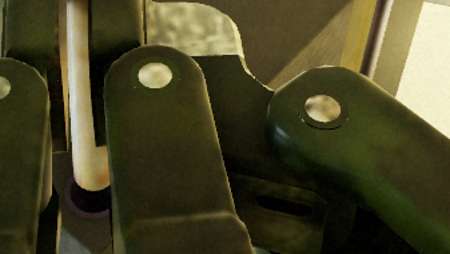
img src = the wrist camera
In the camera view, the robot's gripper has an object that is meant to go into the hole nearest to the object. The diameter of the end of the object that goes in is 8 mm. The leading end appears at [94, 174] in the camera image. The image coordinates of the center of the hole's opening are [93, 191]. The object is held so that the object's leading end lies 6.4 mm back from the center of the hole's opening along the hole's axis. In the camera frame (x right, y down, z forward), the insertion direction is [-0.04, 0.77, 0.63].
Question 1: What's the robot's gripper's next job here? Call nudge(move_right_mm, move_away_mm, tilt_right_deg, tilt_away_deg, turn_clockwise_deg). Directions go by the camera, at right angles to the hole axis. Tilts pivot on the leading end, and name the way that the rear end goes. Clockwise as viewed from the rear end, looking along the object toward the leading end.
nudge(-0.2, 0.3, 1, -2, 0)
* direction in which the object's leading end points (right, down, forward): [-0.02, 0.79, 0.61]
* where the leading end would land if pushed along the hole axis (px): [94, 193]
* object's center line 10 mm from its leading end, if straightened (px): [93, 142]
